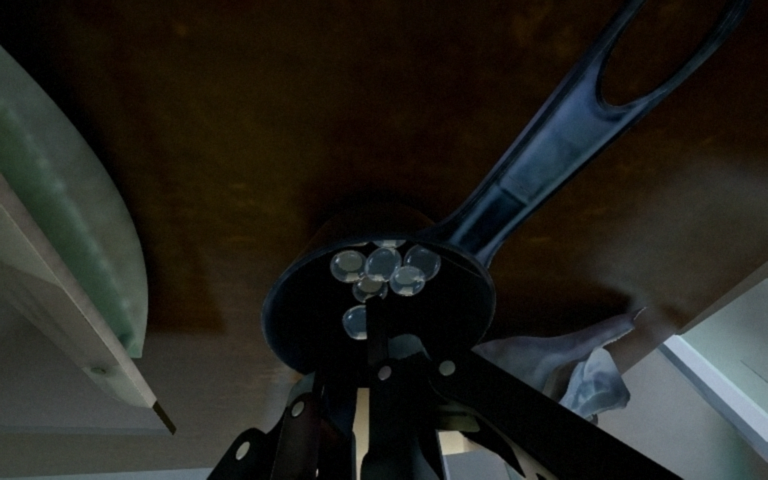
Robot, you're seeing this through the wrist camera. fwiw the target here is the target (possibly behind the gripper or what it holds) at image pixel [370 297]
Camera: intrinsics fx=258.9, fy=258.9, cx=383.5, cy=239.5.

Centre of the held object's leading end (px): (362, 317)
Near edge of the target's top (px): (370, 289)
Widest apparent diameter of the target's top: 22 px
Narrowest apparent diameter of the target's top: 15 px
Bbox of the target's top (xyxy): [359, 289, 381, 304]
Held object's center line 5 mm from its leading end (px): (362, 324)
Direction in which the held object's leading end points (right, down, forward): [-0.08, -0.43, 0.90]
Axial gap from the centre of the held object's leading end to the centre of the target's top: 10.6 mm
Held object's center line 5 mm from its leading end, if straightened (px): (362, 326)
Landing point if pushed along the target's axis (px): (362, 300)
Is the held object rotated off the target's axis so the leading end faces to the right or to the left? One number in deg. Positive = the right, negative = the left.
-1
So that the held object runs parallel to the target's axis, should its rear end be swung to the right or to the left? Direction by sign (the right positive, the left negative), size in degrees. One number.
-1
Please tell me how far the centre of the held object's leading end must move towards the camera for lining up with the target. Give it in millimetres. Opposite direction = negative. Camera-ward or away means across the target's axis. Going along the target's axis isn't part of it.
2.3
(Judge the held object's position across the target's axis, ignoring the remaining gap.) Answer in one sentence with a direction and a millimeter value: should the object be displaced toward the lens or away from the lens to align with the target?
It should be displaced 2.3 mm toward the lens.
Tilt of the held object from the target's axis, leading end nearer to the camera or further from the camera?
Further
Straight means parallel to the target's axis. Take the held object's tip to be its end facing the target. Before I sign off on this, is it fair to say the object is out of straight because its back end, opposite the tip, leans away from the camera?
No
